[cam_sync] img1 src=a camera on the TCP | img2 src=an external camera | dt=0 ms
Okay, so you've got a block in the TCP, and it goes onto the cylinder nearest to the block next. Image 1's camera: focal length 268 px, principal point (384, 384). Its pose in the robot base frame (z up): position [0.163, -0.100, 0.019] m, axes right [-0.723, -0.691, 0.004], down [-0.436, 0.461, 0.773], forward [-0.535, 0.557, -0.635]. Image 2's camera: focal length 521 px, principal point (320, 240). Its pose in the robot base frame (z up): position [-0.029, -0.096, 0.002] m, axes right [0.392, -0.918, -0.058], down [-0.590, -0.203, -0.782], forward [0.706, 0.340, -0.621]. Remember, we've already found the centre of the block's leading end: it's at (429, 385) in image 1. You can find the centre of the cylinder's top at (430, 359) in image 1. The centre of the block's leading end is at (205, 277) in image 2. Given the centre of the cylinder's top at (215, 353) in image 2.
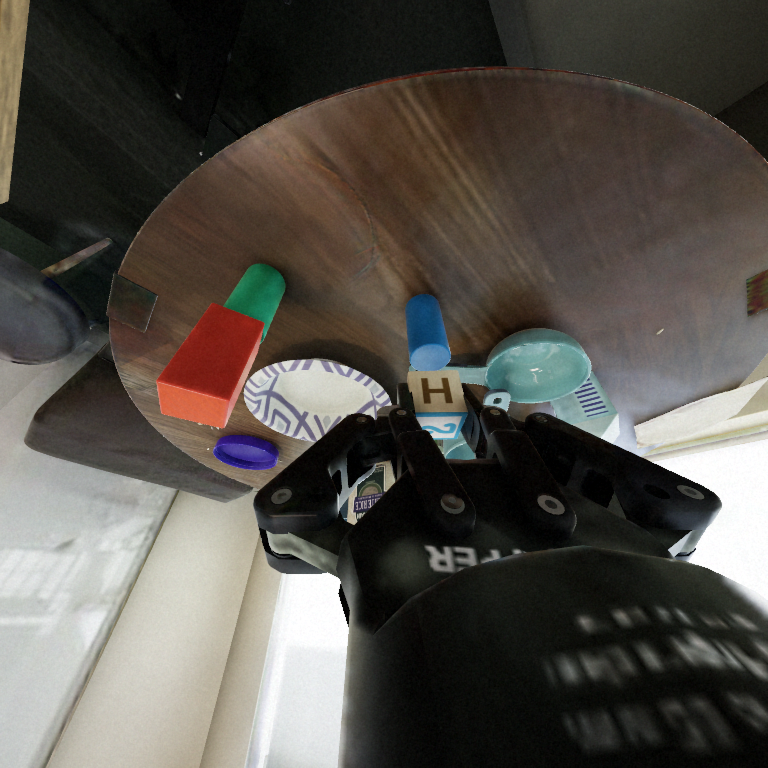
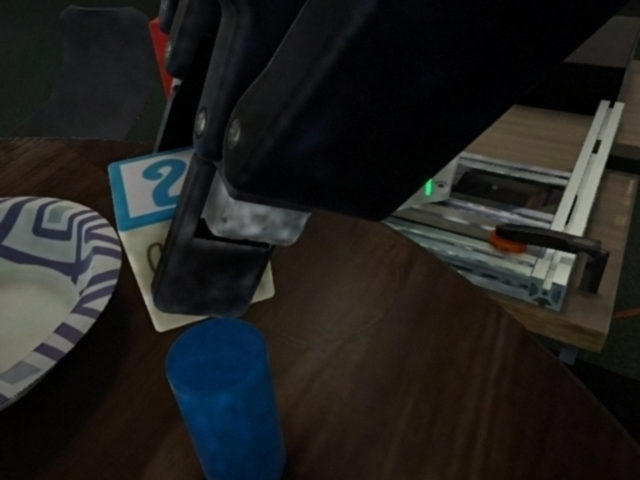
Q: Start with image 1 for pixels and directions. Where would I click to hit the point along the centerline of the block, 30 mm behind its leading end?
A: (436, 426)
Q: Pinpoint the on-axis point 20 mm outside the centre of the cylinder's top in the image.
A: (433, 380)
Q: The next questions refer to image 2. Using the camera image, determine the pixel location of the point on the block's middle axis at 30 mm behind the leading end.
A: (178, 181)
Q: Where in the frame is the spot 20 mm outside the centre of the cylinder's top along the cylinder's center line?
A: (202, 304)
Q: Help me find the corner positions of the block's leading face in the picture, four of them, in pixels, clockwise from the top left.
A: (141, 260), (243, 230), (276, 297), (157, 336)
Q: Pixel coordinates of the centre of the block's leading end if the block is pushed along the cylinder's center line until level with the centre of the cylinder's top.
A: (222, 342)
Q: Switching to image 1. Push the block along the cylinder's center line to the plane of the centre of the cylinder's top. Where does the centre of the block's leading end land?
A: (425, 356)
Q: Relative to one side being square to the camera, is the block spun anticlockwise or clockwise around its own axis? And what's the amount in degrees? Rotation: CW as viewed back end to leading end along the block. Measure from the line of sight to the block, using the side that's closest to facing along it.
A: Clockwise, 11°
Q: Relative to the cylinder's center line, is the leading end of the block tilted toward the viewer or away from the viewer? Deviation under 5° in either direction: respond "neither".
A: neither
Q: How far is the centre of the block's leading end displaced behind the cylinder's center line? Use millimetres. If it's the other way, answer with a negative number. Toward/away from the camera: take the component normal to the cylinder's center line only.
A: -3.3
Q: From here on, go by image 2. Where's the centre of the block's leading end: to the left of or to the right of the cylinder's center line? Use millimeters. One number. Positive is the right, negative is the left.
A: 2.6
